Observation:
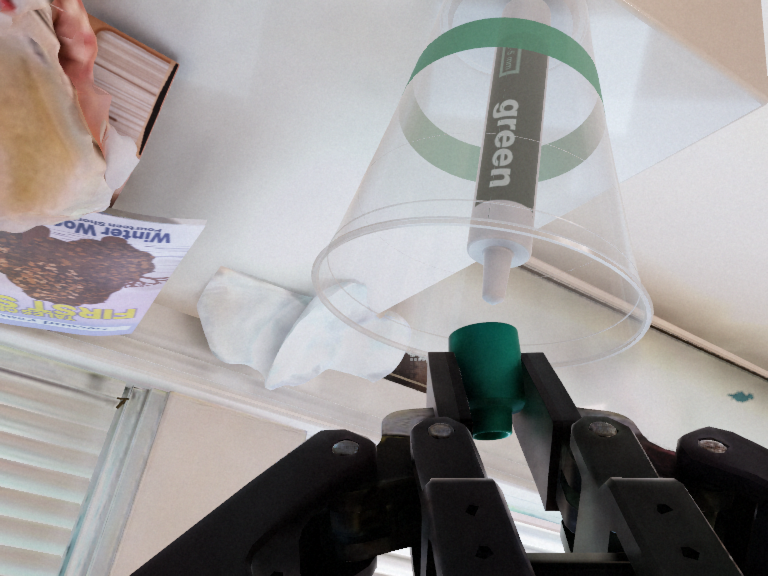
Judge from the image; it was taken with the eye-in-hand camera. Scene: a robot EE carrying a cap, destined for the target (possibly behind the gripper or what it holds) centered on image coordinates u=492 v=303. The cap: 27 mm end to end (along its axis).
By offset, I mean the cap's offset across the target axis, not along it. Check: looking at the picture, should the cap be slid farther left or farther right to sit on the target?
Farther right

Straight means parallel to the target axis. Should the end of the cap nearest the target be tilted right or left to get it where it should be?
right
